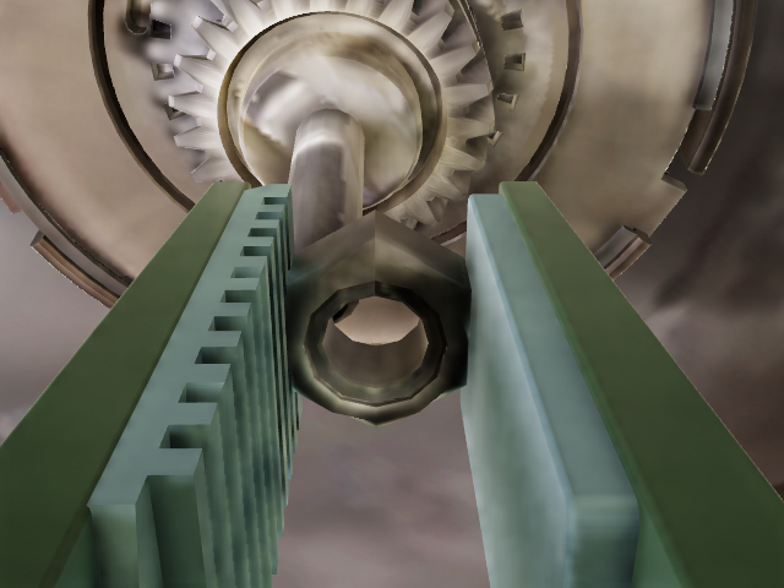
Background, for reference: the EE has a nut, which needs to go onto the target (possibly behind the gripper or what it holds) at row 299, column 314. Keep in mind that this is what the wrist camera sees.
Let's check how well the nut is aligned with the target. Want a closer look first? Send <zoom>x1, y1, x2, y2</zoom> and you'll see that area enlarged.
<zoom>250, 190, 630, 570</zoom>
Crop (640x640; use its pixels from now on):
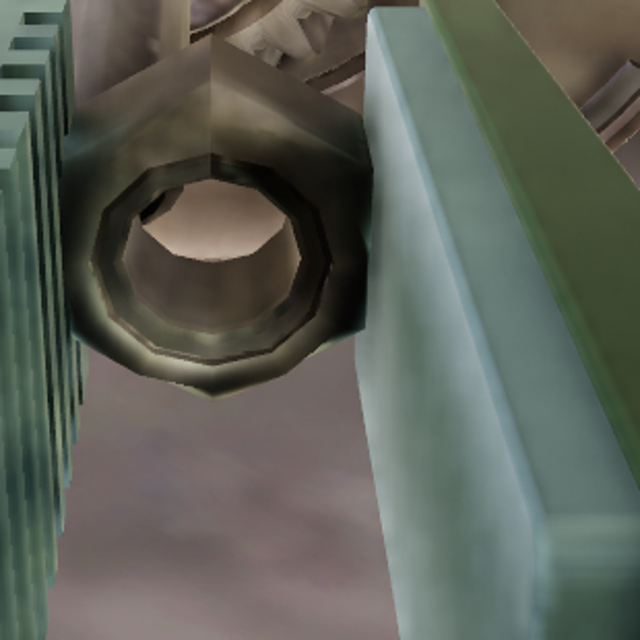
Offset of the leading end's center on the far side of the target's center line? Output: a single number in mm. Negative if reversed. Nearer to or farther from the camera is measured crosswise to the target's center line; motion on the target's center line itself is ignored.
-2
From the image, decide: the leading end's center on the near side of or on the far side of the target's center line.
Near side
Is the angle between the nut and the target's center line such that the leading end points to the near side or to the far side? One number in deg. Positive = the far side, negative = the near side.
12
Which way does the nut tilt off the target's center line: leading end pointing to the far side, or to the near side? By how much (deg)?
Far side, 12°
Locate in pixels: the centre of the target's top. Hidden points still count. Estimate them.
(109, 185)
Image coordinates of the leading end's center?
(212, 191)
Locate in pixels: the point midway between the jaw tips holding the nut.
(212, 191)
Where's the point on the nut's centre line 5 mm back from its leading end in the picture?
(212, 233)
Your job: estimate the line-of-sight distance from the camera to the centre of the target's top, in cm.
8.5 cm
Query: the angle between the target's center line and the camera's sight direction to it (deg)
38°
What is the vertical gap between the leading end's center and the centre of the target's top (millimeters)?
3 mm
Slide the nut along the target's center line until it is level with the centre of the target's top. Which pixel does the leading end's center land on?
(212, 160)
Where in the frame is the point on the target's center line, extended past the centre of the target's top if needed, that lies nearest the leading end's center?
(106, 216)
